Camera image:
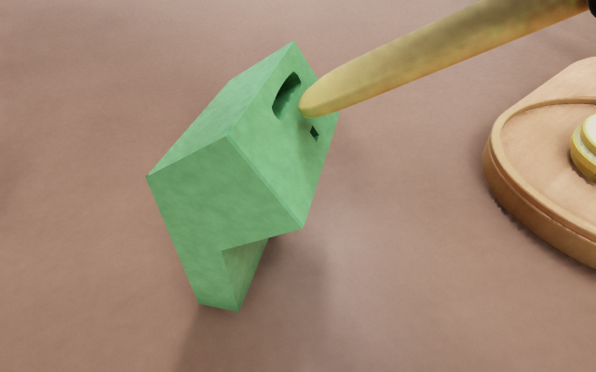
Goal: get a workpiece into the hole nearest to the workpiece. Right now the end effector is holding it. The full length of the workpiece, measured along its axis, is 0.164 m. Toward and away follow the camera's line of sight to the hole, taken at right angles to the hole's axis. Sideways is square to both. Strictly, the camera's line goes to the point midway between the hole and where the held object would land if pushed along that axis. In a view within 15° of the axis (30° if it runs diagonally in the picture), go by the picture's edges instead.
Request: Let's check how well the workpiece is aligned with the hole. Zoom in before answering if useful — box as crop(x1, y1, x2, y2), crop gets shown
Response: crop(230, 0, 580, 350)
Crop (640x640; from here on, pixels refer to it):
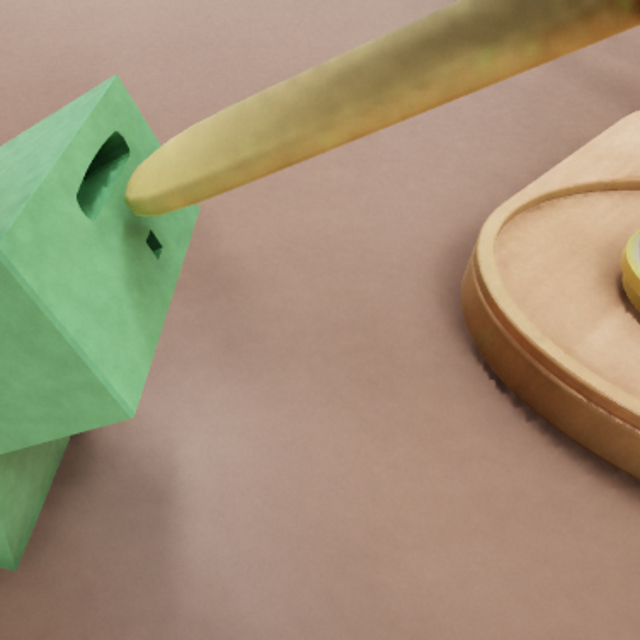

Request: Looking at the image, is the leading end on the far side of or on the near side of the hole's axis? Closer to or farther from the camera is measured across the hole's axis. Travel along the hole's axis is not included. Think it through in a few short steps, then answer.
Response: Leading end at [135, 183], hole at [104, 171]
Gap along the axis ≈ 2.5 mm
Pushed straight in, it lands at [122, 189]
Its miss has a component of 8.3 px to the far side
Scale that way ≈ 2.77 px/mm
Offset = 8.3 / 2.77 = 3.0 mm
Final answer: far side

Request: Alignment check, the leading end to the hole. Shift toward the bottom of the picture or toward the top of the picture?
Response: up

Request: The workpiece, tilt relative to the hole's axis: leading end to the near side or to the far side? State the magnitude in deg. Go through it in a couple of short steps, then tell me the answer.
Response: If it were straight, the workpiece would be seen about 64° from end-on
It's seen about 54° from end-on
Its tail end leans 64 - 54 = 10° to the near side, so its leading end points to the far side
Final answer: far side, 10 degrees

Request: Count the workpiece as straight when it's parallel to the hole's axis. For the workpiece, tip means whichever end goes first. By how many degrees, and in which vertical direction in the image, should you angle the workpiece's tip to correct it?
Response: 2° down

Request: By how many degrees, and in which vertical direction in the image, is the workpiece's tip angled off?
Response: 2° up

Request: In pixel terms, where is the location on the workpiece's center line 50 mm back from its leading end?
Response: [455, 43]

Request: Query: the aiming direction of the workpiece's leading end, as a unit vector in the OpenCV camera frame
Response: [-0.73, 0.17, 0.66]

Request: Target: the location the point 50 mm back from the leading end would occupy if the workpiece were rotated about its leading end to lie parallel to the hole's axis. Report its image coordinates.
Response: [456, 21]
